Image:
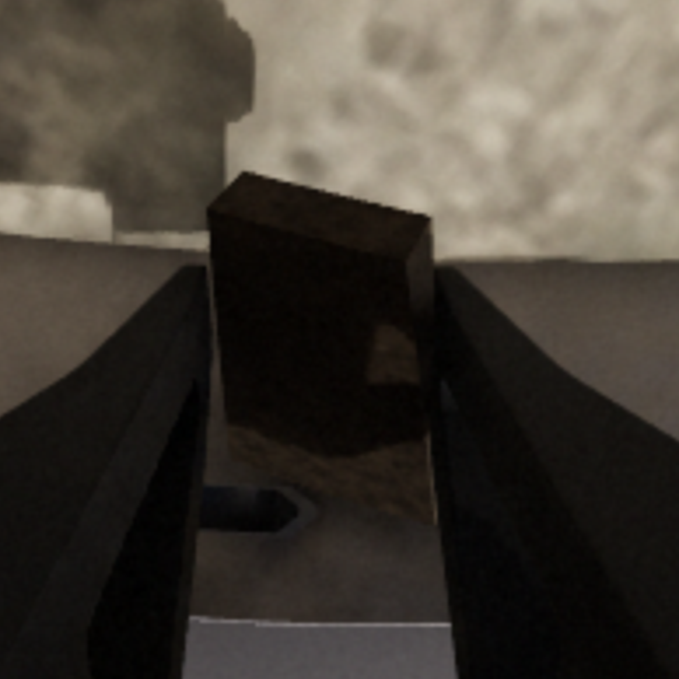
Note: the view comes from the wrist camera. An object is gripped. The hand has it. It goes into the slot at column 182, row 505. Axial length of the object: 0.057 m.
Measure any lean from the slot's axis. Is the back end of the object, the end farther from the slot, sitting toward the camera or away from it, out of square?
Away from it
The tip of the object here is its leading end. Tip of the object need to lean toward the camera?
No
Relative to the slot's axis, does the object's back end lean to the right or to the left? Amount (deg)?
4° left
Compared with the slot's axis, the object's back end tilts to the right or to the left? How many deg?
4° left
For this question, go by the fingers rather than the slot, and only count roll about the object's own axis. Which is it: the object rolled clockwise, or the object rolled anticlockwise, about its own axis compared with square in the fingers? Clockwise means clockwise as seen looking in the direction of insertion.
clockwise
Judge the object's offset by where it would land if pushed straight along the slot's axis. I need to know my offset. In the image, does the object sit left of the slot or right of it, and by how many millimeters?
Right of it, 23 mm
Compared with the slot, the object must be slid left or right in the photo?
Left
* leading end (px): (330, 492)
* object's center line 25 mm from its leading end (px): (327, 391)
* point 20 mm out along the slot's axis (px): (173, 437)
